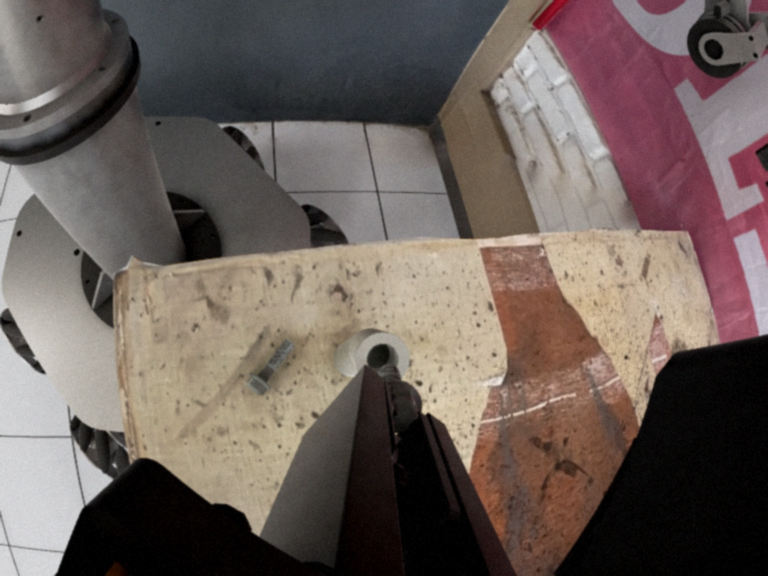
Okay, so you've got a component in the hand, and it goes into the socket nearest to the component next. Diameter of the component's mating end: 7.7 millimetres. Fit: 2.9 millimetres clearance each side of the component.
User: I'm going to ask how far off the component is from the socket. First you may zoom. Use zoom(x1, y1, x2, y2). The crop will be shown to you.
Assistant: zoom(330, 330, 430, 430)
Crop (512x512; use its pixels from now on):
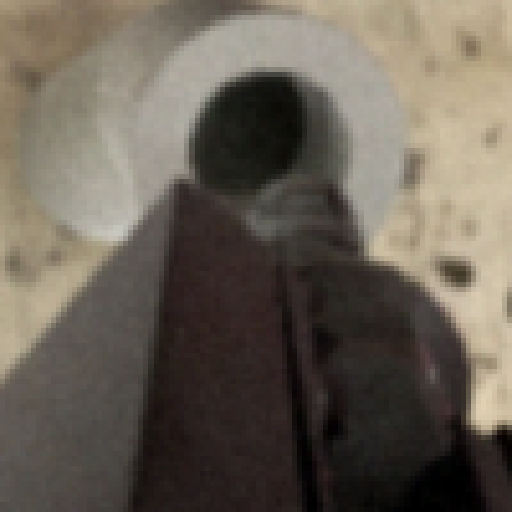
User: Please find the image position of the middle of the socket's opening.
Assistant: (270, 150)
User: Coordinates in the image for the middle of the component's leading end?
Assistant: (301, 226)
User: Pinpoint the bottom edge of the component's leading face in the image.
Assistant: (300, 278)
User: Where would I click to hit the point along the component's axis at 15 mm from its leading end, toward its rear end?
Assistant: (314, 297)
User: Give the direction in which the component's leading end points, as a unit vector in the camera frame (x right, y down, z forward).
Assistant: [-0.04, -0.07, 1.00]
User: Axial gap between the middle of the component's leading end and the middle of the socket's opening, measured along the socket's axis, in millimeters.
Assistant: Can't tell exactly from nearly end-on: roughly 13 to 30 mm. A side view would help.
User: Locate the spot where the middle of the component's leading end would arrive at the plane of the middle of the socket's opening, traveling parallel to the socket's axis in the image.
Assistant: (250, 180)
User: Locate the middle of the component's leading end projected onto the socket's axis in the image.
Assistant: (324, 192)
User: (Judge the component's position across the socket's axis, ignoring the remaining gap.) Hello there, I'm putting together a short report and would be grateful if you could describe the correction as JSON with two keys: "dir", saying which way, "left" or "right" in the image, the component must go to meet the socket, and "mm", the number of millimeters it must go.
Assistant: {"dir": "right", "mm": 1.7}
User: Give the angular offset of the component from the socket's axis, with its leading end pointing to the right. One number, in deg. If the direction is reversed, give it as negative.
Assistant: 6
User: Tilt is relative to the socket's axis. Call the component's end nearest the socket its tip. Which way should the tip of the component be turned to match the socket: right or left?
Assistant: Left
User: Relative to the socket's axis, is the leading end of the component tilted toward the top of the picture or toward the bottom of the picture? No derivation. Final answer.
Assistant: up
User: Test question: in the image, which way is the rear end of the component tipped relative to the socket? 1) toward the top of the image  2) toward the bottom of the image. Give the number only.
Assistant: 2
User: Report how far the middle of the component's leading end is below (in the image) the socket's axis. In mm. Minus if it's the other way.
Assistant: 2.4
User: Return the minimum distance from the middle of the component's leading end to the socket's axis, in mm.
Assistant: 3.0
